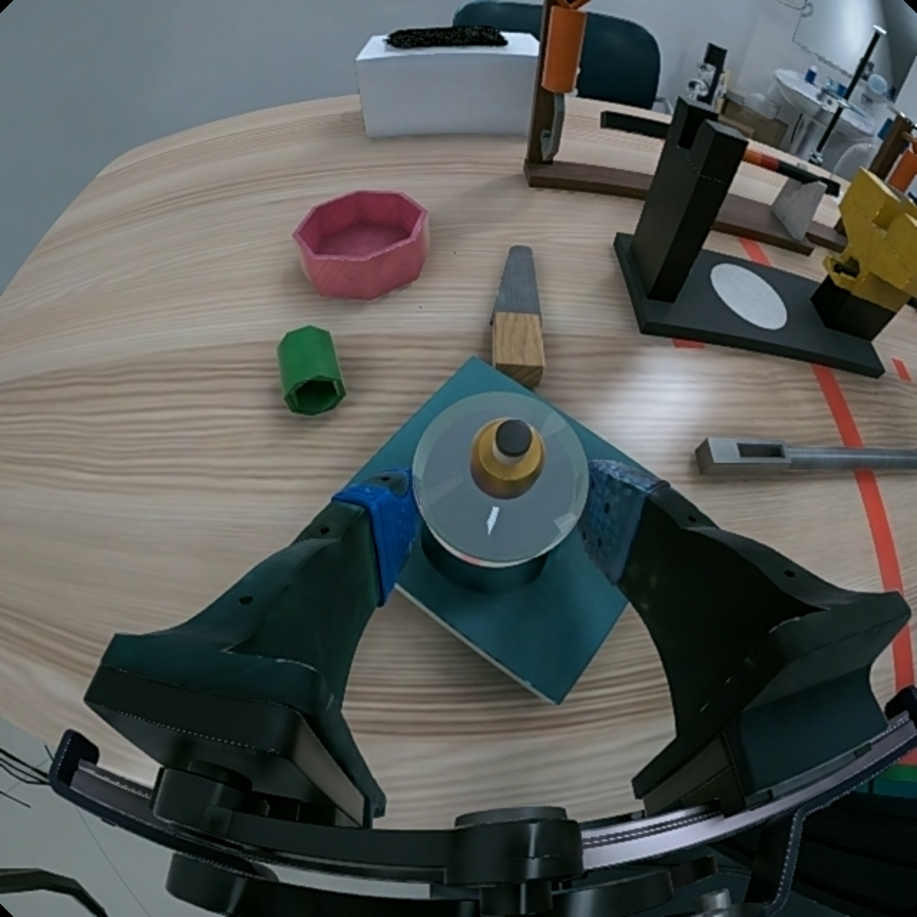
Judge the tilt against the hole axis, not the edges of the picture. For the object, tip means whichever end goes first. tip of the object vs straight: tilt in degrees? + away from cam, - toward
+9.6°
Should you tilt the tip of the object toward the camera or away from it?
toward
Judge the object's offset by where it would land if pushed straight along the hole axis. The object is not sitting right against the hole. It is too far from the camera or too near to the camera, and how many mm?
Too far from the camera, by 5.5 mm.
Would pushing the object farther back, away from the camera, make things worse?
Yes
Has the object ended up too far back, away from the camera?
Yes
